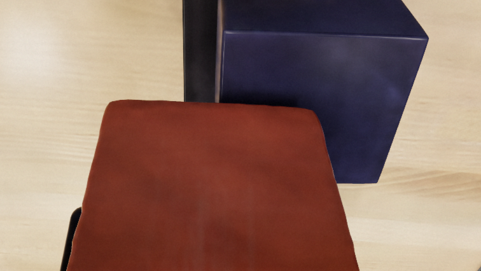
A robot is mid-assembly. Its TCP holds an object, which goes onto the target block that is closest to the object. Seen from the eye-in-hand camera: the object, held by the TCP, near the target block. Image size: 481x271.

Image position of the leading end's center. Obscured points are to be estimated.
[209, 172]
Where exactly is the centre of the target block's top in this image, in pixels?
[312, 118]
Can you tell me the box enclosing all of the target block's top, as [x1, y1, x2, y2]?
[215, 30, 432, 185]
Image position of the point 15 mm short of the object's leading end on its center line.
[209, 216]
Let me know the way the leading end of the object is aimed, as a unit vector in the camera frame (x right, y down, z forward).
[-0.06, -0.69, 0.72]
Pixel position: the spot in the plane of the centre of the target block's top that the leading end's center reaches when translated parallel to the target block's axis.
[209, 162]
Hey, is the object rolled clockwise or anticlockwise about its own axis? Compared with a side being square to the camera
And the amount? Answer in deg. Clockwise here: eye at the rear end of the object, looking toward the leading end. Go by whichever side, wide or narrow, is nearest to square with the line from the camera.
Clockwise, 2.9°
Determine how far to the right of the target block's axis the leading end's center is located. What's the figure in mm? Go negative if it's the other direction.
-29.2
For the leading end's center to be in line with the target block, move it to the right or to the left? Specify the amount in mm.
Right, 29.2 mm
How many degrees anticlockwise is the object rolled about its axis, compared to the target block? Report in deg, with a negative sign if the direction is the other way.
-1.1
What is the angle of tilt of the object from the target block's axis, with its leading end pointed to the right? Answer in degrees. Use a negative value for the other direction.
0.3
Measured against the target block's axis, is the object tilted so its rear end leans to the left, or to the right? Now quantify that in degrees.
Left, 0.3°
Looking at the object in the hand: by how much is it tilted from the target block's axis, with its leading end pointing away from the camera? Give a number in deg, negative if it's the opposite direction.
-4.0
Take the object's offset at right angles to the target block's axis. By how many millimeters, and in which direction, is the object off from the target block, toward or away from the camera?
11.1 mm away from the camera
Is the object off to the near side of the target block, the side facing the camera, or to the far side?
far
